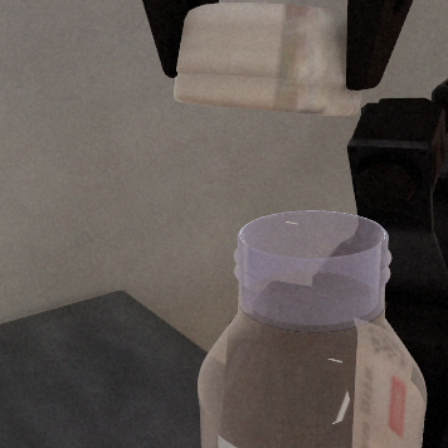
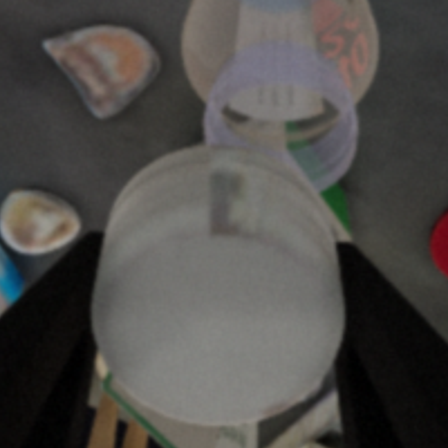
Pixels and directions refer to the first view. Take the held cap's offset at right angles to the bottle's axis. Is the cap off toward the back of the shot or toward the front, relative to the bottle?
Toward the back
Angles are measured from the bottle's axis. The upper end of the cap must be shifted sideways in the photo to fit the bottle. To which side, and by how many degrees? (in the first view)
Left, 7°
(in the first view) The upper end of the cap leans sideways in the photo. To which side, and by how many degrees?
Right, 7°
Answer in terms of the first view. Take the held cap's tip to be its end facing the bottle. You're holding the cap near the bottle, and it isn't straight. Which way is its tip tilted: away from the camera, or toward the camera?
toward
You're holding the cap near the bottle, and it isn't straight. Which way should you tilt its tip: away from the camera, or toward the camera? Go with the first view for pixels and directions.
away
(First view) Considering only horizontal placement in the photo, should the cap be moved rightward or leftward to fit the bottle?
It should be moved rightward.
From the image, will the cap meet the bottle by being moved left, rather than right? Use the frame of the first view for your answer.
No
